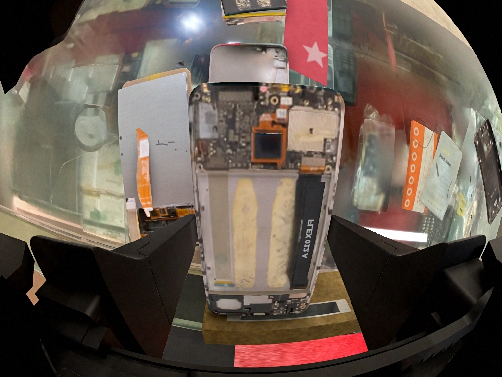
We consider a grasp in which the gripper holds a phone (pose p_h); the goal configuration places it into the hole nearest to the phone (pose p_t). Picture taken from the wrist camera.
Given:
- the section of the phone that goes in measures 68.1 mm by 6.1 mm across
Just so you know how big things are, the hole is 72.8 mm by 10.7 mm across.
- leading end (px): (258, 312)
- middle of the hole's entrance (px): (291, 312)
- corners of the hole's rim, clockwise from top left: (239, 308), (335, 301), (340, 311), (239, 319)
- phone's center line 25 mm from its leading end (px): (259, 288)
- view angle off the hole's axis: 39 deg
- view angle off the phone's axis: 37 deg
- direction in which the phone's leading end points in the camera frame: [-0.02, 0.94, 0.34]
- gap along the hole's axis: 2.3 mm
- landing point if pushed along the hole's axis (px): (258, 314)
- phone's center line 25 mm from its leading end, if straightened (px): (259, 288)
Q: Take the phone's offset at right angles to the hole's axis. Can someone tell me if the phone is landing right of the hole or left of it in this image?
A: It's landing left of it.
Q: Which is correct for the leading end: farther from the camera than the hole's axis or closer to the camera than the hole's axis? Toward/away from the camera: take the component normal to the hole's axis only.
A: closer
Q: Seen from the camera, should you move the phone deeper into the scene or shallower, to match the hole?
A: Deeper
